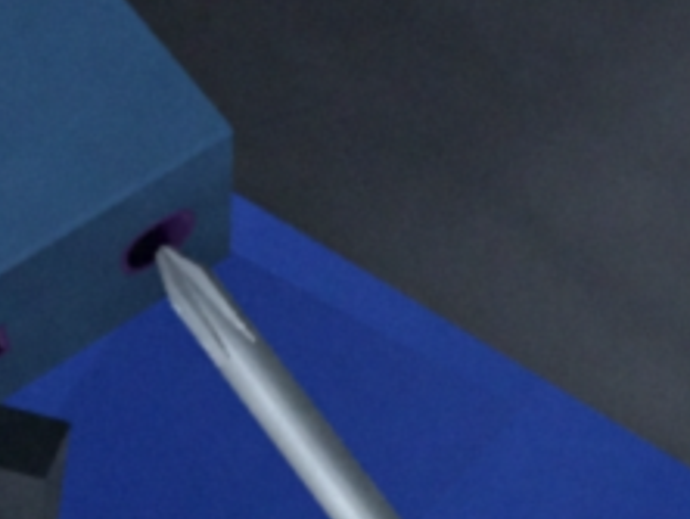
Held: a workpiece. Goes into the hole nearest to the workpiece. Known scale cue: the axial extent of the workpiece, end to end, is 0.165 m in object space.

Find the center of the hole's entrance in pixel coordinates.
[157, 242]

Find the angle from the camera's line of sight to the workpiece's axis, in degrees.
67

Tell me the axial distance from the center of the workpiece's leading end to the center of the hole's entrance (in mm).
1.0

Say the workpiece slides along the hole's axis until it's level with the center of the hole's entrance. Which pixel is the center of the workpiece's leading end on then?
[155, 240]
